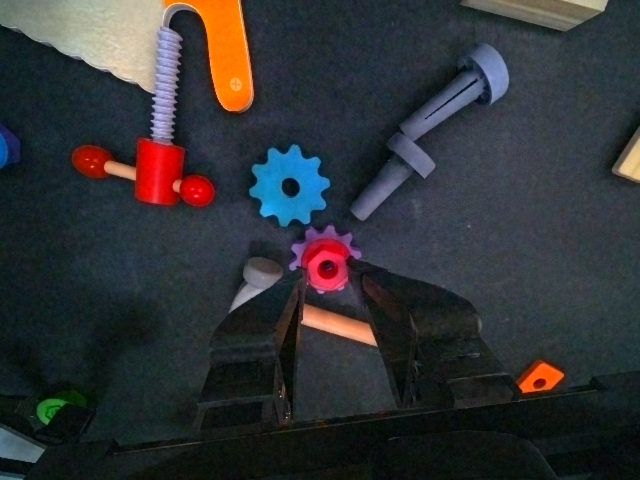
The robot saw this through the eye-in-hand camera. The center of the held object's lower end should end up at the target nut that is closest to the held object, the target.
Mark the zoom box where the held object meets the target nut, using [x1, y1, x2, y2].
[290, 210, 390, 310]
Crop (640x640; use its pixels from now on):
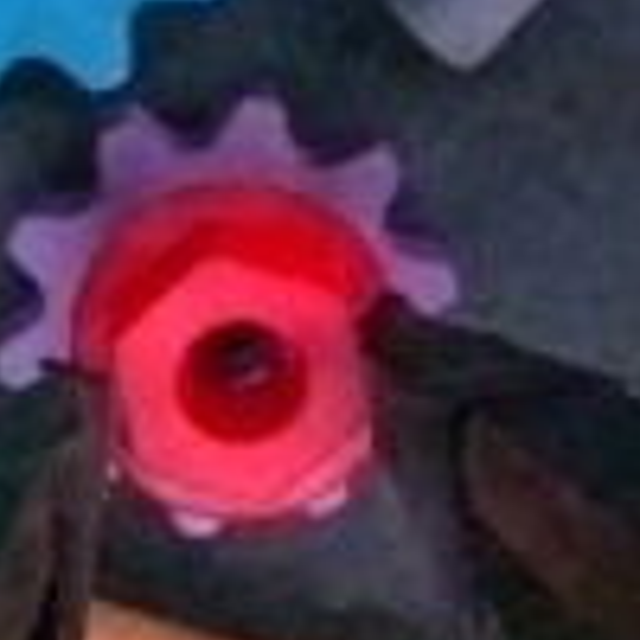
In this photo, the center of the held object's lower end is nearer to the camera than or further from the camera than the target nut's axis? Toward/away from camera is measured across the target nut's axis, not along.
nearer
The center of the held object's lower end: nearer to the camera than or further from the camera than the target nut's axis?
nearer
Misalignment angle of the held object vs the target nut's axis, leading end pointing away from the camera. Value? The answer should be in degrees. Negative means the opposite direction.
0
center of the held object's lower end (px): (232, 333)
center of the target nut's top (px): (240, 378)
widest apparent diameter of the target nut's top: 325 px
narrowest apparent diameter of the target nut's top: 299 px
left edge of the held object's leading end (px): (72, 360)
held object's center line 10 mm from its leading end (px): (239, 371)
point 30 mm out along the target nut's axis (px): (263, 514)
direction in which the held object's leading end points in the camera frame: [-0.04, -0.29, 0.96]
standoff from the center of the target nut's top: 0 mm
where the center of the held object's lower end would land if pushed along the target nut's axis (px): (232, 333)
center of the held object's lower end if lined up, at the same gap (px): (240, 378)
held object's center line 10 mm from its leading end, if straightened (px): (239, 371)
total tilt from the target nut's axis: 0 degrees
